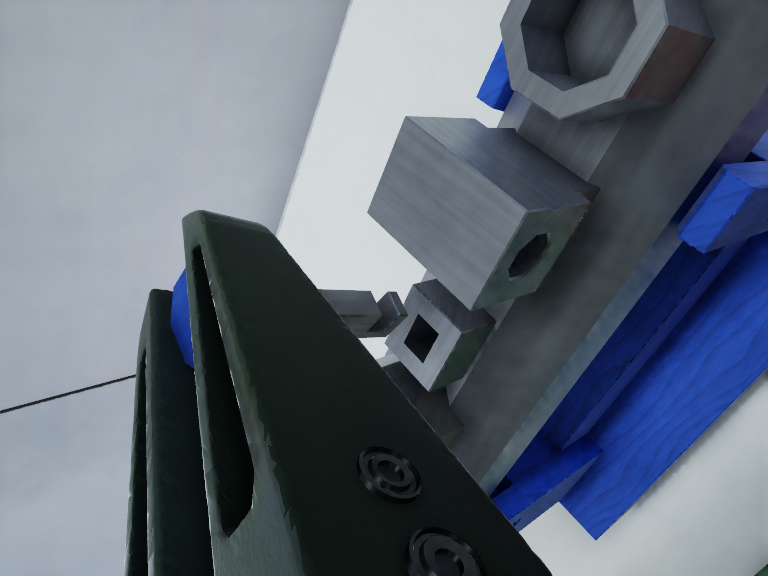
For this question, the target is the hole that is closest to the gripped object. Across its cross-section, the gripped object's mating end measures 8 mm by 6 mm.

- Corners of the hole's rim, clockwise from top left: (418, 313), (439, 334), (423, 363), (403, 342)

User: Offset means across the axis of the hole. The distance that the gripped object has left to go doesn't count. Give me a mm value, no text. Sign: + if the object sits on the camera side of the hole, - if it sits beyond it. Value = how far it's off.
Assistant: 3.6

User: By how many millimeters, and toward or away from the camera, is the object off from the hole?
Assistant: 3.6 mm toward the camera.
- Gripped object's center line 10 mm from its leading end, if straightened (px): (354, 324)
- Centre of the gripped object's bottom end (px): (391, 314)
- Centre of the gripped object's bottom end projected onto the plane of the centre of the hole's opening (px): (423, 305)

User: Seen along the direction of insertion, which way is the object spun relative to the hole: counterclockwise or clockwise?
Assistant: It's spun clockwise.

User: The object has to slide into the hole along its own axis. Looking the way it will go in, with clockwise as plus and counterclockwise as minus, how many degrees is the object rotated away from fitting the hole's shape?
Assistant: +15°
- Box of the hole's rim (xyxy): [403, 313, 439, 363]

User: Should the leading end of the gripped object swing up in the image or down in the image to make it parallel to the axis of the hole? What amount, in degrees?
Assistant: Up, 11 degrees

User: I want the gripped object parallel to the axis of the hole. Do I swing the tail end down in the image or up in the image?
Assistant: Down
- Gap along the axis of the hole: 9.4 mm

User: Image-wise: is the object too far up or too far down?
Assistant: Too far up

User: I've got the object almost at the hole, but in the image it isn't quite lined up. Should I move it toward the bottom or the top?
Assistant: bottom
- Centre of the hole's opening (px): (420, 338)
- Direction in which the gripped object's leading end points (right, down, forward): [0.73, 0.03, 0.68]

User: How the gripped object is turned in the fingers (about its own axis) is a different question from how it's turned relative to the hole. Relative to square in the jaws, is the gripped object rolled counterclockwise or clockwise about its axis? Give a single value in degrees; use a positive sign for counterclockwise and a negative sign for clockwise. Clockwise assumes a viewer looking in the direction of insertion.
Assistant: -10
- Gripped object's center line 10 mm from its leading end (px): (353, 314)
